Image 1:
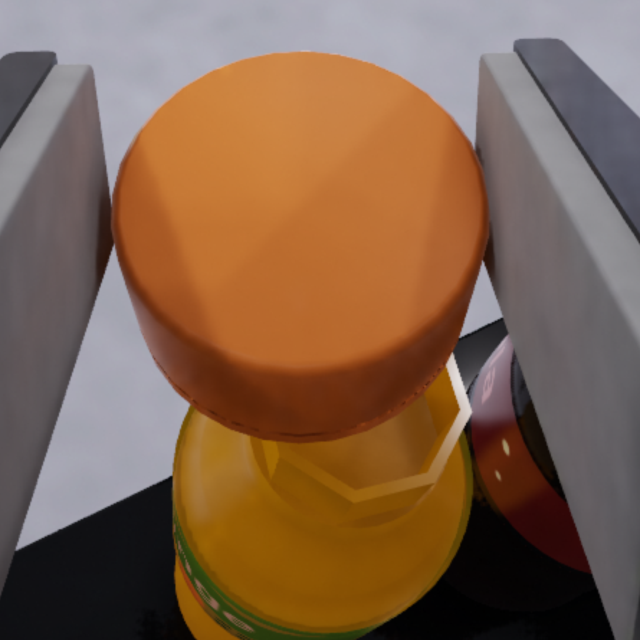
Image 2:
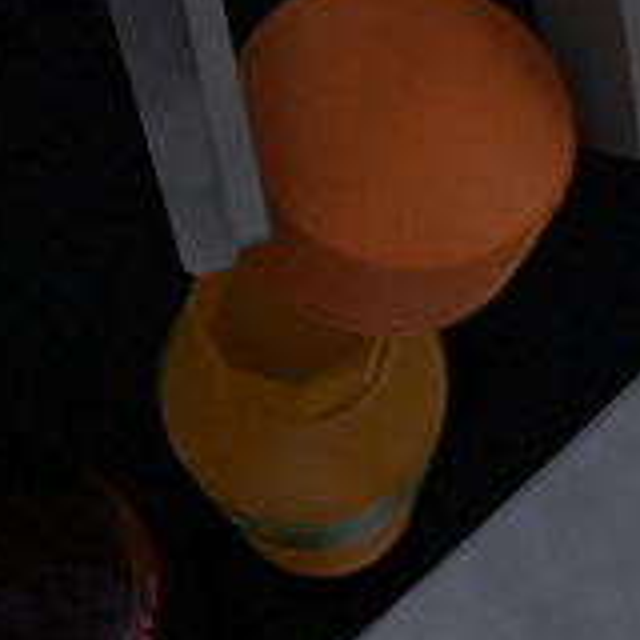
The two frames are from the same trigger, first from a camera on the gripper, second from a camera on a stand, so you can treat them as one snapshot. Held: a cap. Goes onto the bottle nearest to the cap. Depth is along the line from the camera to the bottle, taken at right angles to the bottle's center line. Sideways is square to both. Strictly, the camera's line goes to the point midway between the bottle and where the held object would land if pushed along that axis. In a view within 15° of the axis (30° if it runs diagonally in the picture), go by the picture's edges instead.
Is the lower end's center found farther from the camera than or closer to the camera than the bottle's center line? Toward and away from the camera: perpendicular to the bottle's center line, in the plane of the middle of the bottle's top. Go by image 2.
Farther
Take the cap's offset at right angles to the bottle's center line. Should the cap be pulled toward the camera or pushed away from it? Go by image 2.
pulled
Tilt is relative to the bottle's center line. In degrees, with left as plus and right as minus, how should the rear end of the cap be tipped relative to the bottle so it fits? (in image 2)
+7°
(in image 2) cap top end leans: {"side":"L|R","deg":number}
{"side":"R","deg":7}
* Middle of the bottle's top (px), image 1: (367, 393)
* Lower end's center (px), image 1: (303, 283)
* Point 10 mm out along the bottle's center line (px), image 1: (381, 367)
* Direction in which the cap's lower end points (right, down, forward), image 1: [-0.04, 0.51, 0.86]
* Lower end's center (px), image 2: (380, 189)
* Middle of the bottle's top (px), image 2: (287, 297)
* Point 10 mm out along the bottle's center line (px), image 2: (282, 269)
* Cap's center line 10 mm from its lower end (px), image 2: (394, 144)
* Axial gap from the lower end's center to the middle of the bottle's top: 29.2 mm
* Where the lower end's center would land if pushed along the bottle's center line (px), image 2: (376, 287)
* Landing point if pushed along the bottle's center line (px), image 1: (276, 378)
